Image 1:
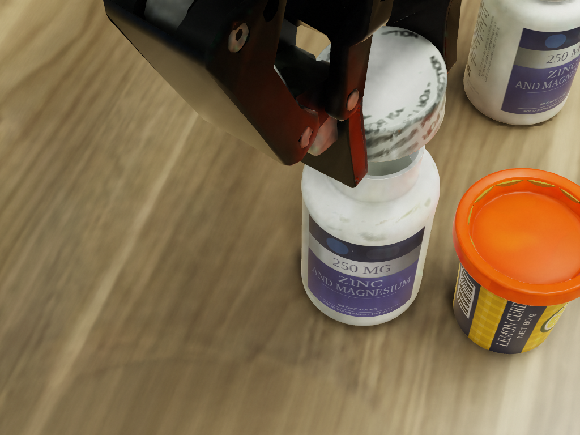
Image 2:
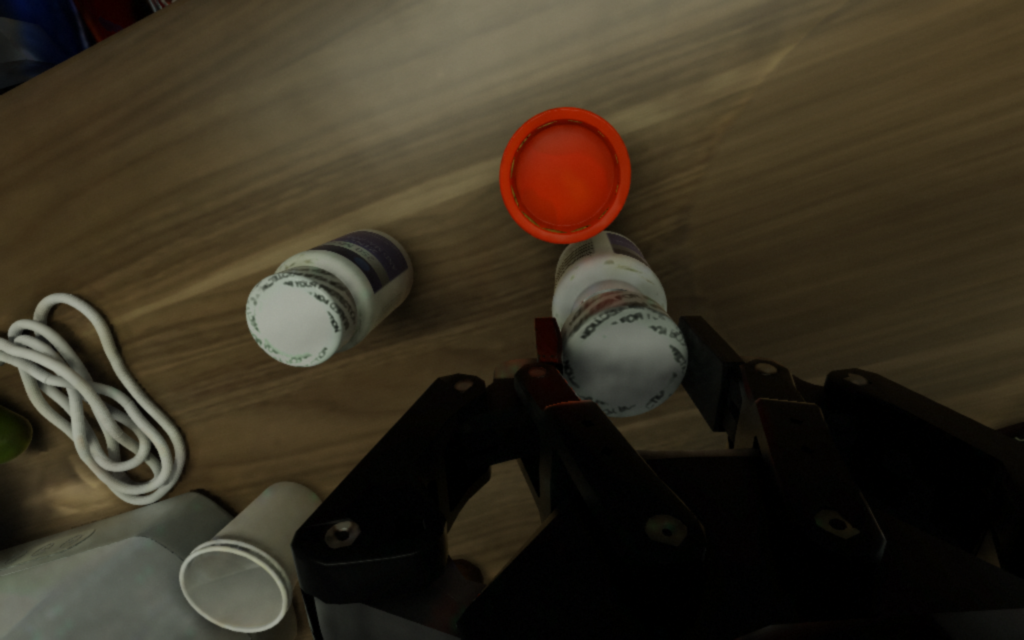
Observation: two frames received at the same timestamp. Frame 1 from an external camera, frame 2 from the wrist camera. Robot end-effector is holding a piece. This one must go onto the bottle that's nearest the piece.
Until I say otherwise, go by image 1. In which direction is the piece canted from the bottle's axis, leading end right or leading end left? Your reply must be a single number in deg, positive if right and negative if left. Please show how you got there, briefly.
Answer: Leading end at [379, 113]
10 mm back along its center line: [377, 91]
If it were straight, that would be at [381, 90]
The difference has a component of 4.2 px left
At about 3.44 px/mm, that's 4.2 / 3.44 = 1.2 mm
Its tail end leans asin(1.2 / 10) = 7° that way, so its leading end points right
Answer: 7

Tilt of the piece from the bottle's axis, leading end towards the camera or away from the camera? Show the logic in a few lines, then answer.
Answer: If it were straight, the piece would be seen about 42° from end-on
It's seen about 39° from end-on
Its tail end leans 42 - 39 = 3° towards the camera, so its leading end points away from the camera
Answer: Away
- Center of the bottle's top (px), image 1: [375, 139]
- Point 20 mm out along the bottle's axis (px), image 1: [379, 95]
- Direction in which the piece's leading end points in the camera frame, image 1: [0.14, 0.54, 0.83]
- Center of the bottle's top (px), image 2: [612, 330]
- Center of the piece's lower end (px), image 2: [615, 341]
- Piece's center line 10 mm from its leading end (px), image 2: [621, 355]
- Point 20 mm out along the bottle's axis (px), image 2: [617, 351]
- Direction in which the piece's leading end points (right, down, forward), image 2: [0.00, -0.41, 0.91]
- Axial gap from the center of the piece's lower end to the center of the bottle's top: 12.3 mm
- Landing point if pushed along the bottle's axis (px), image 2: [612, 329]
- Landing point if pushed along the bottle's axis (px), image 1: [376, 139]
